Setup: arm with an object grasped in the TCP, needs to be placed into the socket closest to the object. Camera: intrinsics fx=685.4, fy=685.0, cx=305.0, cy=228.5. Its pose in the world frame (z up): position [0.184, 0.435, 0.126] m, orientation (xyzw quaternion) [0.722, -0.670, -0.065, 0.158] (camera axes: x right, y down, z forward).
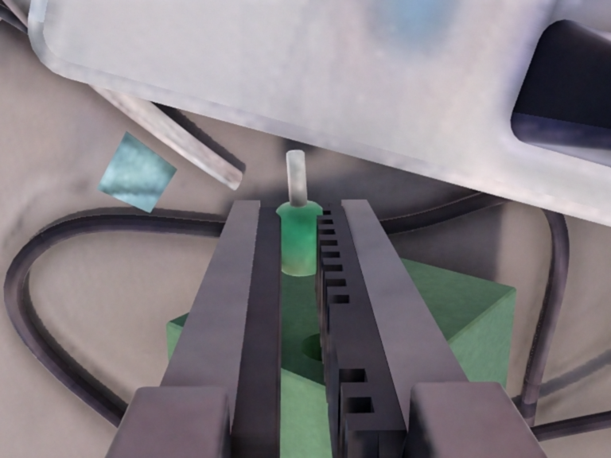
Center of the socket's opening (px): (331, 346)
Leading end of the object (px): (302, 268)
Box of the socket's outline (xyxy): [300, 332, 362, 362]
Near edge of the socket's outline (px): (332, 362)
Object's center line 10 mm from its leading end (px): (298, 199)
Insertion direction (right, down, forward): [0.00, 0.95, 0.32]
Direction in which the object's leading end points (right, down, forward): [0.06, 0.95, 0.32]
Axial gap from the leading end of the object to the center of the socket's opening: 9.9 mm
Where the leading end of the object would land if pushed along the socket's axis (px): (302, 332)
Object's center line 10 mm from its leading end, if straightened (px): (303, 199)
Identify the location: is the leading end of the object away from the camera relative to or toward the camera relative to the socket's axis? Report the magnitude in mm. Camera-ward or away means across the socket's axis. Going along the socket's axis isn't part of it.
4.2 mm away
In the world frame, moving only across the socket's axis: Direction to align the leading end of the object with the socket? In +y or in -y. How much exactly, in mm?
3.5 mm -y
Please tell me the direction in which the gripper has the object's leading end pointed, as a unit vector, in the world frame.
[-0.99, -0.15, 0.01]
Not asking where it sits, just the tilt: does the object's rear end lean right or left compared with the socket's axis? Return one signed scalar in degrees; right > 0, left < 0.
-4
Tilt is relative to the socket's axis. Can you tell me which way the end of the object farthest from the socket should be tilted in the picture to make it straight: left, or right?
Right
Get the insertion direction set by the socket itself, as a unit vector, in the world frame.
[-1.00, -0.09, 0.00]
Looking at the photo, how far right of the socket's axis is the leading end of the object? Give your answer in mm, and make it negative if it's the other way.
-4.1
